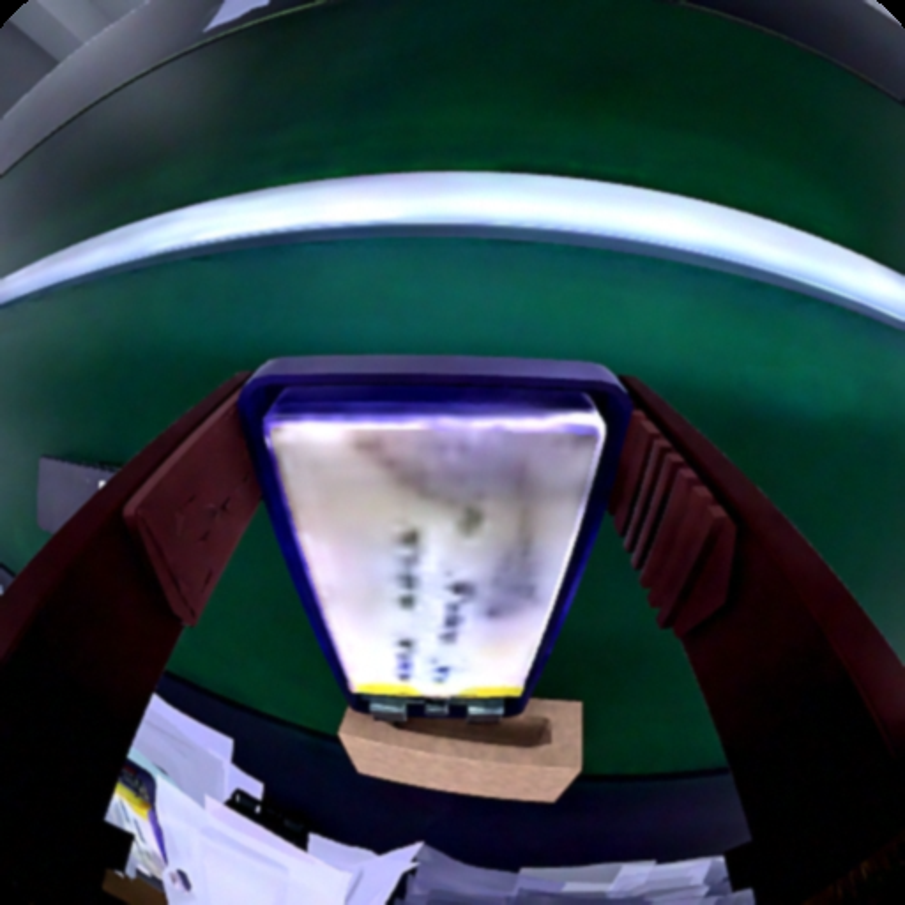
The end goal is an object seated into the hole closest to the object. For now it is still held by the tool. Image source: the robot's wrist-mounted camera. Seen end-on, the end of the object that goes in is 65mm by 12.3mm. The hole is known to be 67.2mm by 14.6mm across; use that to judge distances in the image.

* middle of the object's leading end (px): (436,710)
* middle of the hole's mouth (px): (465,724)
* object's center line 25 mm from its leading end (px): (436,686)
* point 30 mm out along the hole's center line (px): (469,688)
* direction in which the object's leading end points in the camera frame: [-0.02, 0.81, 0.58]
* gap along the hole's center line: 2.3 mm
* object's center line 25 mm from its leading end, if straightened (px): (435,679)
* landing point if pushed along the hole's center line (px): (436,712)
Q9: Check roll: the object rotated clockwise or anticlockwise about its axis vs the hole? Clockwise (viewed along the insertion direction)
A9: anticlockwise
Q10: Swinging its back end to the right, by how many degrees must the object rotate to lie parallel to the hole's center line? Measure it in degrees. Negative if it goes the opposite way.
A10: -0.7
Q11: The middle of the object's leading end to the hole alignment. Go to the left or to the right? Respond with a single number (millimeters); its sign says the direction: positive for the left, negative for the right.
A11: -11.4
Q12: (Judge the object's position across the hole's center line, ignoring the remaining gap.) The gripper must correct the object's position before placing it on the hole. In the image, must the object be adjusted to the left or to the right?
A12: To the right
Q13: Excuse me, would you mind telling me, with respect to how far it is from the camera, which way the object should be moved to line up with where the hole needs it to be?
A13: Nearer the camera
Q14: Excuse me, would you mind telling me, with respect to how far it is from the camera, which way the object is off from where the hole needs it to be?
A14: Too far from the camera
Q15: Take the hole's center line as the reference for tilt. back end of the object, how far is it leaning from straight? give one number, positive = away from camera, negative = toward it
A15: -6.2°
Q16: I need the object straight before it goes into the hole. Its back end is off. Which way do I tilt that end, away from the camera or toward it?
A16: Away from the camera.
